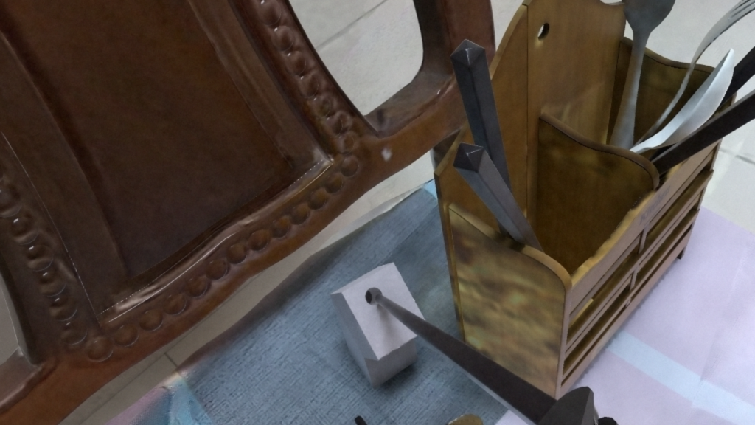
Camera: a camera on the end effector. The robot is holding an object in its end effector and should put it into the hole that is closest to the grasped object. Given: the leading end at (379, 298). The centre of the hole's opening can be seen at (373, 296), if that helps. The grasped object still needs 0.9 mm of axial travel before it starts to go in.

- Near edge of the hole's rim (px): (365, 297)
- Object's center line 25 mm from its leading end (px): (388, 304)
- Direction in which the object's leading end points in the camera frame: [-0.17, 0.01, 0.98]
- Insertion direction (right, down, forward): [-0.26, 0.15, 0.95]
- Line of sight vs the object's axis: 12°
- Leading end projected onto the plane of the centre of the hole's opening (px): (378, 298)
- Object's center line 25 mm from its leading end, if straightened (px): (392, 296)

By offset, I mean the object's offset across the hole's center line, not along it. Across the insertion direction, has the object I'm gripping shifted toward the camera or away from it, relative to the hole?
It has shifted away from the camera.

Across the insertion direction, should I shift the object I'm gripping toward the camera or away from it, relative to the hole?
I should shift it toward the camera.

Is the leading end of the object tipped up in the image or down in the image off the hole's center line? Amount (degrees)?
8° up

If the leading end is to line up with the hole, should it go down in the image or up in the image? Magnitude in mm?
1.3 mm up

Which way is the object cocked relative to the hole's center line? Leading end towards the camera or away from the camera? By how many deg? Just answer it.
6° away
